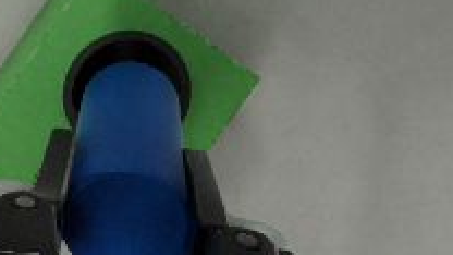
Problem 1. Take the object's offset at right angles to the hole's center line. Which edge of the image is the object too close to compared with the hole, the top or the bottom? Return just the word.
bottom
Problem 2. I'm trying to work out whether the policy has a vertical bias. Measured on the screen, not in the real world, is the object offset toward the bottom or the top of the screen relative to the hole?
Bottom
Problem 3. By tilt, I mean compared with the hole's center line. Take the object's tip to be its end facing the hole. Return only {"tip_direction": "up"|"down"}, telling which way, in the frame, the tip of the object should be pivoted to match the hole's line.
{"tip_direction": "down"}
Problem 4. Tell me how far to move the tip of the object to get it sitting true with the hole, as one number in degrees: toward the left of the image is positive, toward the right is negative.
14°
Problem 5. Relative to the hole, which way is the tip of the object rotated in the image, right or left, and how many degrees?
Right, 14 degrees
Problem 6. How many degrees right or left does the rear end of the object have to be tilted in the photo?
14° right.
